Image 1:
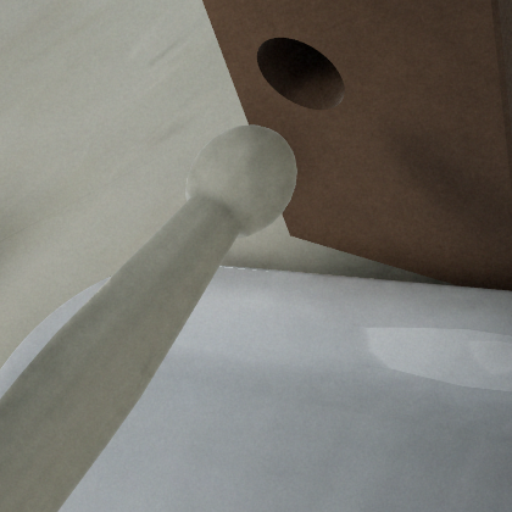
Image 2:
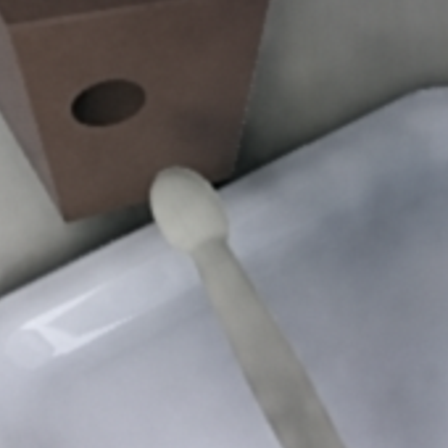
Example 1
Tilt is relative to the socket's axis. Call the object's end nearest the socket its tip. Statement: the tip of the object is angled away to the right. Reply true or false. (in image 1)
true
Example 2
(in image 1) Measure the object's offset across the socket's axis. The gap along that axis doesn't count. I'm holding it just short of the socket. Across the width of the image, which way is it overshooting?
To the right.
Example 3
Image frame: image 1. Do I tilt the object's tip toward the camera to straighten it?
Yes.
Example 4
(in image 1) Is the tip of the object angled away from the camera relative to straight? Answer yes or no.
yes
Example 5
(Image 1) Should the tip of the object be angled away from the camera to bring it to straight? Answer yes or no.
no
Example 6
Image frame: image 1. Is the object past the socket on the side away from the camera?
No
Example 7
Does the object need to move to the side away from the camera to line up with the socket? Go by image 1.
Yes
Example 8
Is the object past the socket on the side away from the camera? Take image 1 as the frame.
No
